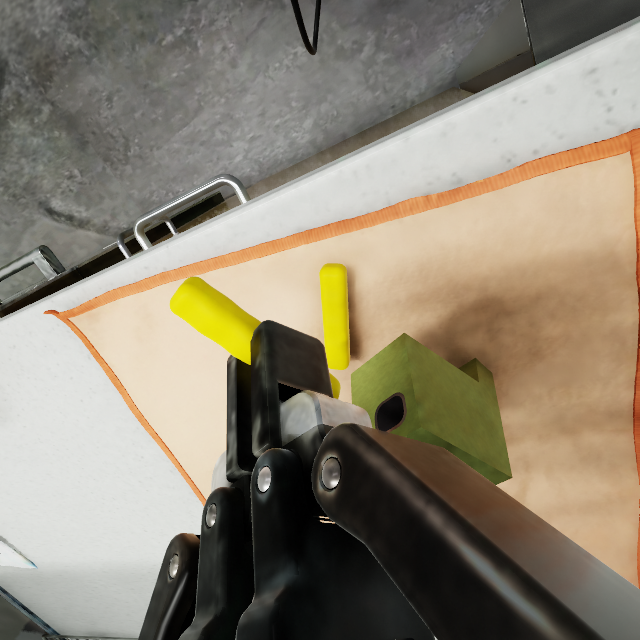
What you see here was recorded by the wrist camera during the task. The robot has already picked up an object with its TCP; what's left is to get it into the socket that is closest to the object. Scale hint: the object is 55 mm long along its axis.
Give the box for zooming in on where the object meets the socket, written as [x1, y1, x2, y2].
[200, 250, 460, 510]
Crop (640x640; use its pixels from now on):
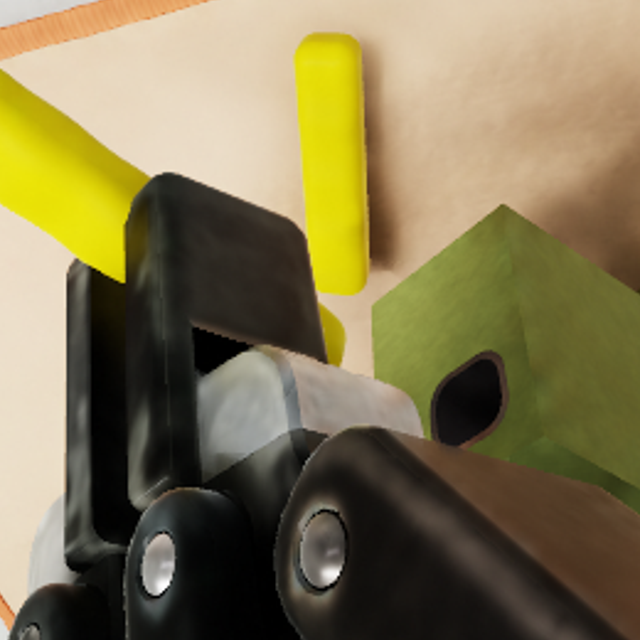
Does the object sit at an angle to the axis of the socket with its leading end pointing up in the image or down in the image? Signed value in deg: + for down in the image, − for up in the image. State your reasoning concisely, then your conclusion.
Leading end at [326, 369]
30 mm back along its center line: [130, 229]
If it were straight, that would be at [119, 260]
The difference has a component of 32.7 px up in the image
At about 8.89 px/mm, that's 32.7 / 8.89 = 3.7 mm
Its back end leans asin(3.7 / 30) = 7° that way, so its leading end points down in the image
Final answer: 7
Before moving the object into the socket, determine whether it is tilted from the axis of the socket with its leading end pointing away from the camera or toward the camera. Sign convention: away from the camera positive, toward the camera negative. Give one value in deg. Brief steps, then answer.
If it were straight, the object would be seen about 60° from end-on
It's seen about 68° from end-on
Its back end leans 68 - 60 = 8° away from the camera, so its leading end points toward the camera
Final answer: -8
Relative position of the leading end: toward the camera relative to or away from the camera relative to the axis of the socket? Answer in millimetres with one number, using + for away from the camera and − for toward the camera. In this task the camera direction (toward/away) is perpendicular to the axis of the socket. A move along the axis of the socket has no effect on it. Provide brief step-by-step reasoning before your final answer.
Leading end at [326, 369], socket at [467, 403]
Gap along the axis ≈ 22.8 mm
Pushed straight in, it lands at [460, 439]
Its miss has a component of 9.5 px toward the camera
Scale that way ≈ 4.76 px/mm
Offset = 9.5 / 4.76 = 2.0 mm
Final answer: -2.0
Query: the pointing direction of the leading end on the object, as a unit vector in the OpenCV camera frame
[0.77, 0.59, 0.24]
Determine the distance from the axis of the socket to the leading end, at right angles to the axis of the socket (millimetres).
5.1 mm
